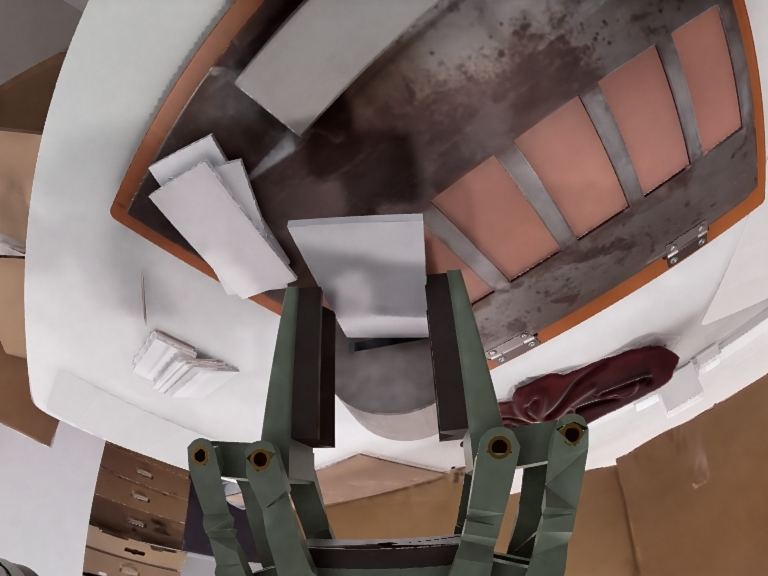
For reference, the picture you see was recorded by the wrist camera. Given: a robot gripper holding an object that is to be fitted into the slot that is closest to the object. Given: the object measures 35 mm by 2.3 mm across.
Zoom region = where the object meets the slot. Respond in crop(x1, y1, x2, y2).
crop(230, 160, 480, 410)
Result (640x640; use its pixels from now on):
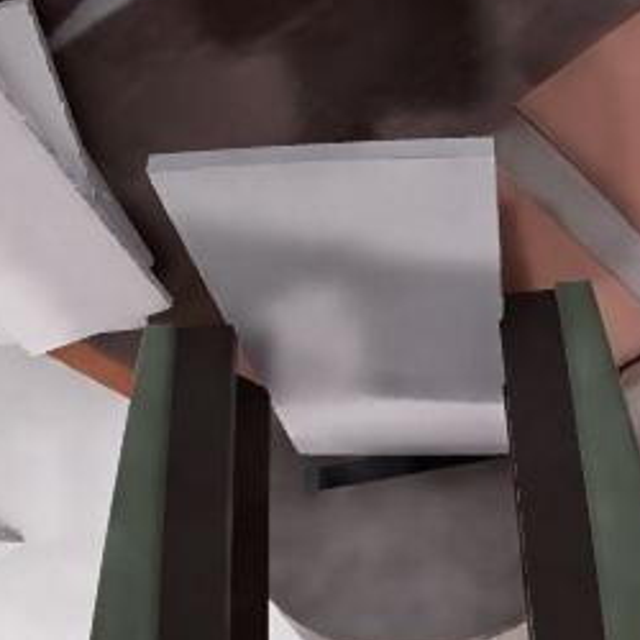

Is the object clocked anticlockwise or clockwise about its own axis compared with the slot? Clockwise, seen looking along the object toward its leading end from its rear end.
Clockwise

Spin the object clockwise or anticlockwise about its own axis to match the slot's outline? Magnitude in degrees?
8.7° anticlockwise

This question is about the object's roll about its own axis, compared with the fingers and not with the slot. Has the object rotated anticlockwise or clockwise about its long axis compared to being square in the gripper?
Clockwise

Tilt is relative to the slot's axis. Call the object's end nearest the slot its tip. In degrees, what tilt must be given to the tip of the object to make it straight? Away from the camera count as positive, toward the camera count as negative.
-13.2°

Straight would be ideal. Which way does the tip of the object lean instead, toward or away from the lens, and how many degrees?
Away from the lens, 13.2°

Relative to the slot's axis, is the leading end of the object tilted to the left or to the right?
Left

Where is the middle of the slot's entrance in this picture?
[424, 459]

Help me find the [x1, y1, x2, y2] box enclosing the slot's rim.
[318, 427, 535, 490]

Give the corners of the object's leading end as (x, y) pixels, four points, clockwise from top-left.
[301, 441], [508, 441], [508, 454], [299, 454]

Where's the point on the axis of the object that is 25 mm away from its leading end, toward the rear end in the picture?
[382, 381]

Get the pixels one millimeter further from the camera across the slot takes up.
4.8

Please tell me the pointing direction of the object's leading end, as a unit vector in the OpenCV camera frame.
[0.12, 0.49, 0.86]

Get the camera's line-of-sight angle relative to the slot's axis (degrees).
35.5

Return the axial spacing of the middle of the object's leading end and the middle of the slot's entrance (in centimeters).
0.50

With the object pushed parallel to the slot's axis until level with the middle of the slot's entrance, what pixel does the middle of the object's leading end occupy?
[409, 464]
